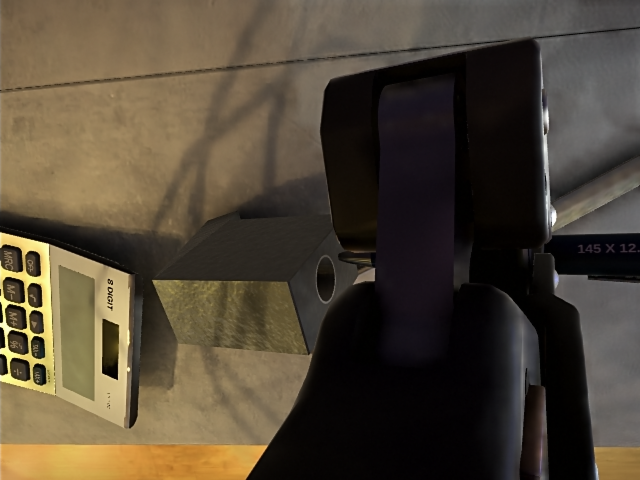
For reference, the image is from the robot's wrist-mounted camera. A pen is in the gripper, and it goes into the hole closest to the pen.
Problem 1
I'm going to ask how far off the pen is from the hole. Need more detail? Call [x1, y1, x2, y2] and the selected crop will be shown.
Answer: [260, 190, 400, 330]
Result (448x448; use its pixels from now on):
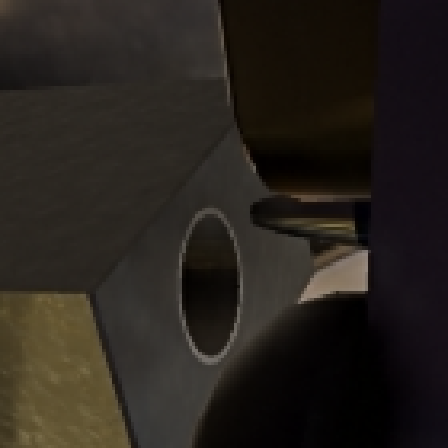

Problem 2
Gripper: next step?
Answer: Move the pen 8 mm down in the image and 2 mm toward the camera. Then slide it straight in.

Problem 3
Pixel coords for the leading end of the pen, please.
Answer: (254, 213)

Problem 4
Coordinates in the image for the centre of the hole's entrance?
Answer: (211, 285)

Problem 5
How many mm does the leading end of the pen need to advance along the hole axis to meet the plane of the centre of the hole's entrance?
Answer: 5 mm

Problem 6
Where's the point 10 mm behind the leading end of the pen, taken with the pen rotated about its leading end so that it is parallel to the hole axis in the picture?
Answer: (334, 212)

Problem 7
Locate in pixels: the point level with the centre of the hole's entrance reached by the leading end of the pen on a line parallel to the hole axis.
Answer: (220, 214)
